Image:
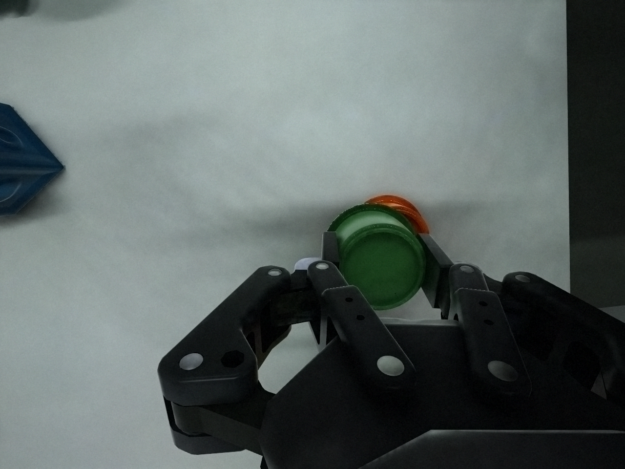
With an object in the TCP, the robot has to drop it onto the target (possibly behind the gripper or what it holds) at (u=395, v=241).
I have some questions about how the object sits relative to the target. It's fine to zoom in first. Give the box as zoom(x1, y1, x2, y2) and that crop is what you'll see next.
zoom(270, 120, 490, 340)
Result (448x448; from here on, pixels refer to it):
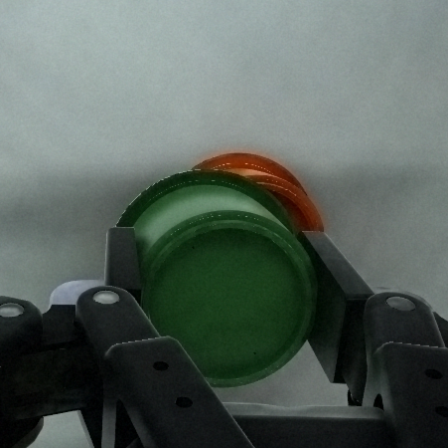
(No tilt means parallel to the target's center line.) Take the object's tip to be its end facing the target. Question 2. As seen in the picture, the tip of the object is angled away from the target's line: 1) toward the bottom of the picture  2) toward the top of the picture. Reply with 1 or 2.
2
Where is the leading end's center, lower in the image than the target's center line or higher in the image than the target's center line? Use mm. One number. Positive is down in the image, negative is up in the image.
+5
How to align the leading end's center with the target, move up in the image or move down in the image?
Up
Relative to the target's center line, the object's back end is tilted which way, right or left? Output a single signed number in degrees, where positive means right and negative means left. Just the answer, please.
+1.4
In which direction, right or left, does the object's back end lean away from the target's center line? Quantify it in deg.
Right, 1.4 deg
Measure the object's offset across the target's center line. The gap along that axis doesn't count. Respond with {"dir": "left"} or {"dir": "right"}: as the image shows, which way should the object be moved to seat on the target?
{"dir": "right"}
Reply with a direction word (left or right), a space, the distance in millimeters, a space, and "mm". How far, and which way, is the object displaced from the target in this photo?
left 16 mm
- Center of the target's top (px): [256, 246]
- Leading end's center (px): [202, 264]
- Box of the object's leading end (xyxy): [106, 168, 299, 354]
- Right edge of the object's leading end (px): [299, 264]
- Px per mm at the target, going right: 3.5
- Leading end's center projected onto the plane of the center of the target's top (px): [201, 262]
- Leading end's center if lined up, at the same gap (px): [258, 248]
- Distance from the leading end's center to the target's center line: 16 mm
